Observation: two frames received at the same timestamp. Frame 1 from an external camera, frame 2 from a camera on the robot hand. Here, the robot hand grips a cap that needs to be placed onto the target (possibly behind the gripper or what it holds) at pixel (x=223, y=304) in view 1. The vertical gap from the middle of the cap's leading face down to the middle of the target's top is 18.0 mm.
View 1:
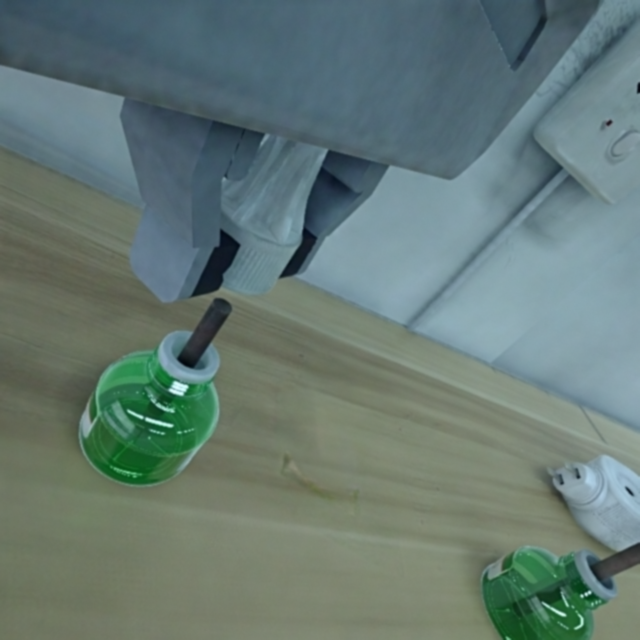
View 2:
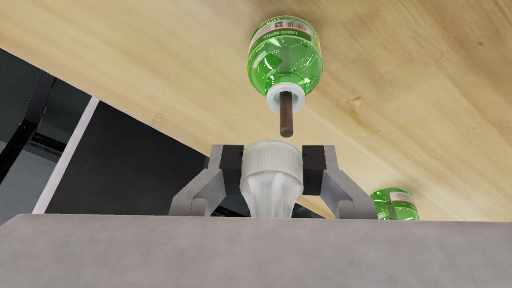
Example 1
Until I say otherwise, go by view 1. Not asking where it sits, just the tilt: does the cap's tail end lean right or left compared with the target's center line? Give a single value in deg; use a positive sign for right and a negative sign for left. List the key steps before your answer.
Leading end at [229, 260]
30 mm back along its center line: [282, 171]
If it were straight, that would be at [283, 172]
The difference has a component of 1.3 px left
At about 4.1 px/mm, that's 1.3 / 4.1 = 0.3 mm
Its tail end leans asin(0.3 / 30) = 1° that way, so its leading end points right
So: -1
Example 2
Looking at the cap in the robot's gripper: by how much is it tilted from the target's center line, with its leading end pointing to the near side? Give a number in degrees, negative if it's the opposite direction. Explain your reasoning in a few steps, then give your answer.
Leading end at [229, 260]
30 mm back along its center line: [282, 171]
If it were straight, that would be at [283, 172]
The difference has a component of 0.0 px to the far side
At about 1.18 px/mm, that's 0.0 / 1.18 = 0.0 mm
Its tail end leans asin(0.0 / 30) = 0° that way
So: 0
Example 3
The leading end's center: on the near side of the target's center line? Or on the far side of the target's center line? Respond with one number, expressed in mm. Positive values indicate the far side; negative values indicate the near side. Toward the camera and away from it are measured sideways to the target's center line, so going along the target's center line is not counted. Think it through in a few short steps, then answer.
View 1: leading end at [229, 260], target at [223, 304]
View 2: leading end at [271, 159], target at [286, 133]
Let g be the gap along the axis, d the offset away from view 1's camera, and s the offset to the right in view 1
s ≈ -5.2 mm
In view 1 it looks 11.6 mm out along the axis: 0.82 g + 0.57 d + 0.01 s = 11.6
In view 2 it looks -7.3 mm across the axis (right is positive): 0.89 d + 0.46 s = -7.3
Solving: g = 18.0 mm, d = -5.5 mm
So: -5.5
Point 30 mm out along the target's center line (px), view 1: [269, 232]
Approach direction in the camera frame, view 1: [-0.55, 0.67, 0.49]
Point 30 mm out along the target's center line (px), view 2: [288, 182]
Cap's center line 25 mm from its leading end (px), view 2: [271, 205]
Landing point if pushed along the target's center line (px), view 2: [272, 131]
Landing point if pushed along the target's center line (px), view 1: [202, 304]
